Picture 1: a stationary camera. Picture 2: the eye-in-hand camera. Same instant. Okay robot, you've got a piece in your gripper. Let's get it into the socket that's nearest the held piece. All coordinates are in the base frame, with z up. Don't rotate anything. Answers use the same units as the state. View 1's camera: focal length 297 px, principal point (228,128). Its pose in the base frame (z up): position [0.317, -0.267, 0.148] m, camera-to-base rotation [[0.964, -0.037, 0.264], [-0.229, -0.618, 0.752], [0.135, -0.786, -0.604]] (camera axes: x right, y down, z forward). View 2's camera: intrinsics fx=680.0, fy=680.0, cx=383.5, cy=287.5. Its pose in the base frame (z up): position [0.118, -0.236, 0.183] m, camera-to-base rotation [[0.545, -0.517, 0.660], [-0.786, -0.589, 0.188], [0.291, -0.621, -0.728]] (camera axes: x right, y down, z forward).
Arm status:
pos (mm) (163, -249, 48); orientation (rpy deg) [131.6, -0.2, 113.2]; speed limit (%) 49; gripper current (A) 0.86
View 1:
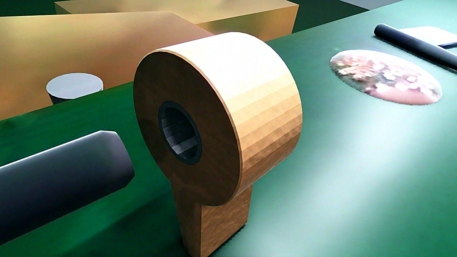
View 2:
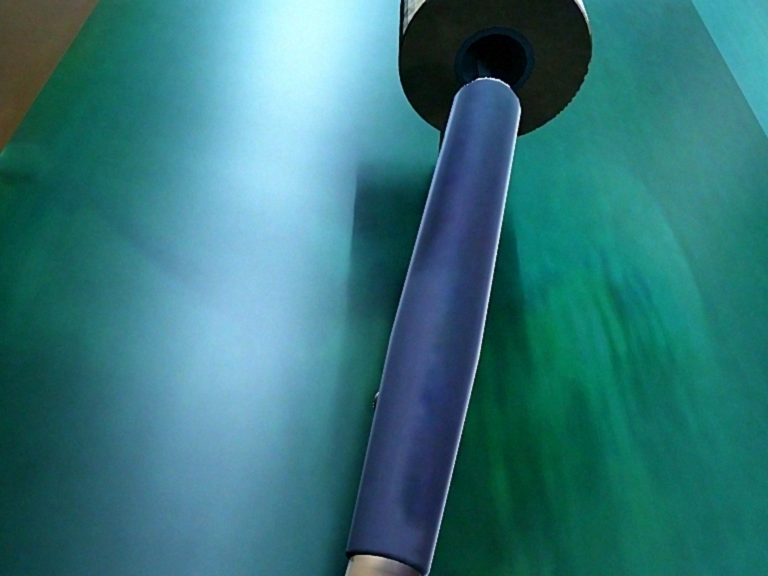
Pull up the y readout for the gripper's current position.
-249 mm
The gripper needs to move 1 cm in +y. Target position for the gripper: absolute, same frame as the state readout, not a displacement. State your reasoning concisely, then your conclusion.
Now at (163, -249, 48)
Move by (0, 10, 0)
x: 163 + 0 = 163
y: -249 + 10 = -239
z: 48 + 0 = 48
Answer: (163, -239, 48)
